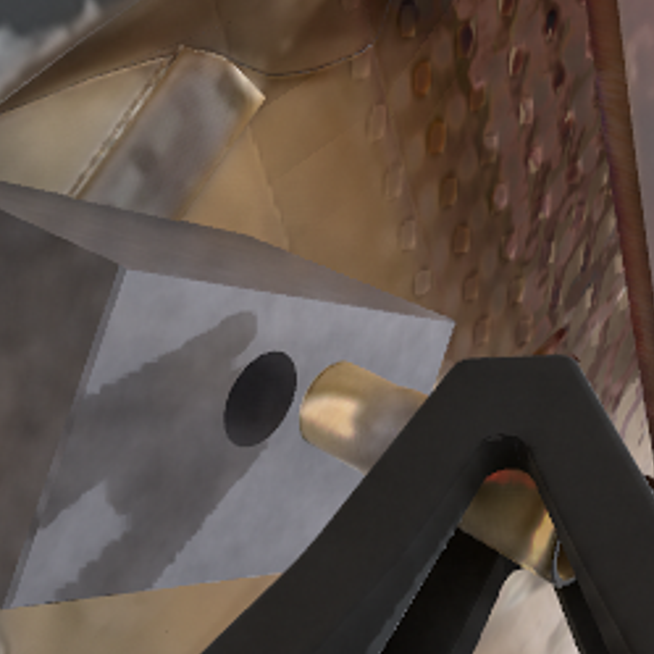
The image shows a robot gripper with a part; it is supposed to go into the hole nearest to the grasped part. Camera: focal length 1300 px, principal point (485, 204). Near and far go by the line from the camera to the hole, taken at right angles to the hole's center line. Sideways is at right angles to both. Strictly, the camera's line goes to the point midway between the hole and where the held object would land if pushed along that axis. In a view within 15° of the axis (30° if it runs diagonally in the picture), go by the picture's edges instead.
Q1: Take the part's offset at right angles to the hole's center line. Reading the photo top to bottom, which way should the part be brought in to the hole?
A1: Toward the bottom

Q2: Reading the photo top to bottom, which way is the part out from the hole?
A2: Toward the top

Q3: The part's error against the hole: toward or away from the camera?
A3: Away

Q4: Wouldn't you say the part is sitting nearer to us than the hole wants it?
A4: No

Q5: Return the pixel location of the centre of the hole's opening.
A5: (261, 399)

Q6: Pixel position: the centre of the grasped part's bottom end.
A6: (326, 401)

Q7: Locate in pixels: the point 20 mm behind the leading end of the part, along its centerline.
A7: (455, 465)

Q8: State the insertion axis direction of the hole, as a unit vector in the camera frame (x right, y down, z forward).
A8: [-0.81, -0.28, 0.51]

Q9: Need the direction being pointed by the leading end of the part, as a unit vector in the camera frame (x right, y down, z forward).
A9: [-0.81, -0.30, 0.51]

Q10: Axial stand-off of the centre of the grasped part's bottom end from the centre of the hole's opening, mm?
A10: 7.9 mm

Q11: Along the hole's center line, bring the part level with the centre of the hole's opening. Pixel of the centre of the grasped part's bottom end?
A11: (280, 379)

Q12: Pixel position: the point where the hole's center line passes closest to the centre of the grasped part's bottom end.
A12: (307, 422)

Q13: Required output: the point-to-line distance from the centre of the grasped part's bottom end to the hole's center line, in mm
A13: 3.7
